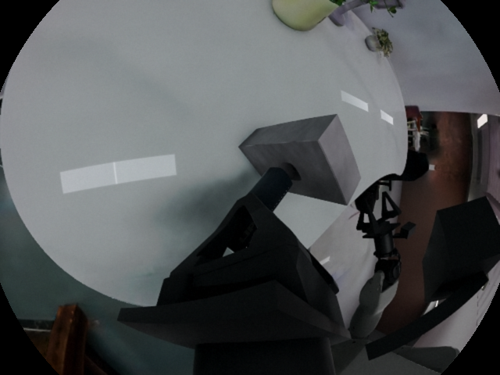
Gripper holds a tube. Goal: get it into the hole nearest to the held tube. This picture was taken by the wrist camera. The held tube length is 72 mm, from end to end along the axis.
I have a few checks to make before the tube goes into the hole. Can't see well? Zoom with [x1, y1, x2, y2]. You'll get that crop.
[230, 120, 350, 240]
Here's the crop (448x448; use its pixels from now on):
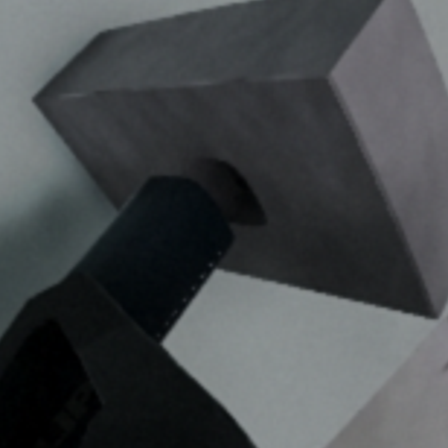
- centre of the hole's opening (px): (225, 192)
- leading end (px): (192, 210)
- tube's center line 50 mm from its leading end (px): (56, 386)
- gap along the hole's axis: 11.1 mm
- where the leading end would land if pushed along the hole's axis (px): (219, 176)
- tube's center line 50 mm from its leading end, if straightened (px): (49, 383)
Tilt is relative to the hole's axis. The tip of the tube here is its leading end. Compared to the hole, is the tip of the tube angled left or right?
Left.
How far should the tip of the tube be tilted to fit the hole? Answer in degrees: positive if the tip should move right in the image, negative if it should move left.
+2°
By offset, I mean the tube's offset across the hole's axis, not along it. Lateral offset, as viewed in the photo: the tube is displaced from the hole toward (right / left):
Left
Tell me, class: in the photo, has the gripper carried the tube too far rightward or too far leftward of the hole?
It has carried it too far leftward.
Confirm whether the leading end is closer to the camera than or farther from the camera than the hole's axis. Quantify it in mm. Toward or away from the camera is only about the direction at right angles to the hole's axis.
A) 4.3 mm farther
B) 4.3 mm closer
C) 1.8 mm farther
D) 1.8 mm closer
B
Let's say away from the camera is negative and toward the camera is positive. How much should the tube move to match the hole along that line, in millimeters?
-4.3 mm
